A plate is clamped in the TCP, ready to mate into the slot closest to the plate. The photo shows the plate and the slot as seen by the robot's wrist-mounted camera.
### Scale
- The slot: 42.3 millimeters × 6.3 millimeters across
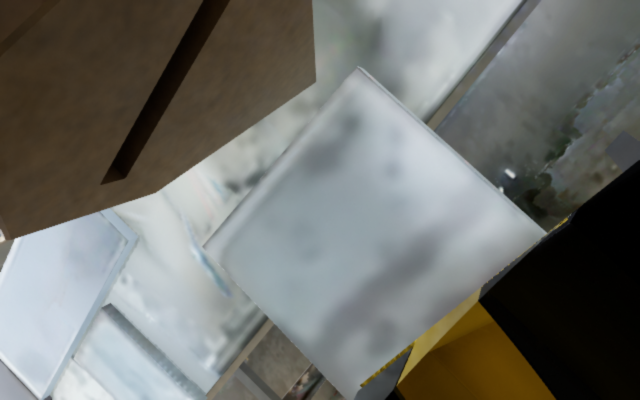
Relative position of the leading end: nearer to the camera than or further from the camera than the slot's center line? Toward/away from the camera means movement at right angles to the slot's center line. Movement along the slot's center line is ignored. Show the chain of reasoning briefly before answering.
Leading end at (276, 160), slot at (165, 90)
Gap along the axis ≈ 20.8 mm
Pushed straight in, it lands at (190, 78)
Its miss has a component of 10.2 px further from the camera
Scale that way ≈ 2.91 px/mm
Offset = 10.2 / 2.91 = 3.5 mm
Answer: Further

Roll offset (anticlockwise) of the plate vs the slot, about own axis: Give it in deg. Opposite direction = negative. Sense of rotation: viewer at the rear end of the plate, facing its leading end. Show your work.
Across its leading end, its midline runs from (208, 244) to (356, 63)
Matched to the slot, that would run from (216, 240) to (351, 62)
So it's rolled about 7° clockwise
Answer: -7

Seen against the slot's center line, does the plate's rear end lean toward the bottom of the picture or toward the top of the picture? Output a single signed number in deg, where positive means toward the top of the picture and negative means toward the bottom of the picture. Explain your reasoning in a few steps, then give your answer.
Leading end at (276, 160)
30 mm back along its center line: (409, 290)
If it were straight, that would be at (411, 288)
The difference has a component of 2.3 px toward the bottom of the picture
At about 6.34 px/mm, that's 2.3 / 6.34 = 0.4 mm
Its rear end leans asin(0.4 / 30) = 1° that way, so its leading end points toward the top of the picture
Answer: -1

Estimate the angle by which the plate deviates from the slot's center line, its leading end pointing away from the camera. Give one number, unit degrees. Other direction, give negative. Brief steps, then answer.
Leading end at (276, 160)
30 mm back along its center line: (409, 290)
If it were straight, that would be at (411, 288)
The difference has a component of 0.3 px nearer to the camera
At about 0.79 px/mm, that's 0.3 / 0.79 = 0.4 mm
Its rear end leans asin(0.4 / 30) = 1° that way, so its leading end points further from the camera
Answer: 1

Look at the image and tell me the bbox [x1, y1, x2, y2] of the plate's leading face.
[200, 61, 360, 247]

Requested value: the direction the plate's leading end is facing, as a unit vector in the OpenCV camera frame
[-0.71, -0.69, 0.14]
